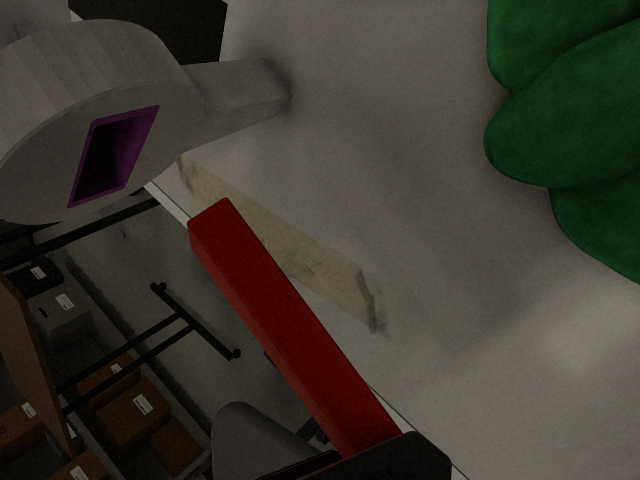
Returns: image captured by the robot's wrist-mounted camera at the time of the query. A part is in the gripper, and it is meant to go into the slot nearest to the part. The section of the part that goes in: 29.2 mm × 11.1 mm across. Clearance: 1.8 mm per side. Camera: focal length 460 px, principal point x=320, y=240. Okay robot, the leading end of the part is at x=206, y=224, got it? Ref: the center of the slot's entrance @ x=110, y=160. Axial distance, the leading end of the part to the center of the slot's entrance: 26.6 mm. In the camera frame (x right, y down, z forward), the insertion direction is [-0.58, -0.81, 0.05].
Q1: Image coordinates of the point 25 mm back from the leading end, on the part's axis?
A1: x=265, y=305
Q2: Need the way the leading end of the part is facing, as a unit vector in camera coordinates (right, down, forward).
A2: [-0.60, -0.80, 0.04]
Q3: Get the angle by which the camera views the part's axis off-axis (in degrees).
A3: 78.1 deg
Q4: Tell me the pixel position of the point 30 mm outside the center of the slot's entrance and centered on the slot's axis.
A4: x=179, y=258
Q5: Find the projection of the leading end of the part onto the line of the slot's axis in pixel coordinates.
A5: x=171, y=247
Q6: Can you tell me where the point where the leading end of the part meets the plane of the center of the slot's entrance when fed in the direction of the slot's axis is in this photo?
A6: x=146, y=139
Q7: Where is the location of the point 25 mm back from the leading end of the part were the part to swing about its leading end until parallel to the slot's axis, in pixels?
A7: x=264, y=306
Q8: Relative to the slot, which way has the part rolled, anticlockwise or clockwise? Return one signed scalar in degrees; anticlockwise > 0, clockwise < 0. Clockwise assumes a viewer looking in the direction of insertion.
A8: 25.3
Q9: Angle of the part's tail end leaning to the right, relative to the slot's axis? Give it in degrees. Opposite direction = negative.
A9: 1.1
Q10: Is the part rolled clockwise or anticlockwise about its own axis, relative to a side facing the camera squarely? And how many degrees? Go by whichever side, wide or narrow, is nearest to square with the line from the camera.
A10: Clockwise, 7.8 deg
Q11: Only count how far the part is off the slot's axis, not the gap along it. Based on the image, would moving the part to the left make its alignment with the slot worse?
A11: No
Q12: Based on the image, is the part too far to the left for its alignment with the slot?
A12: No
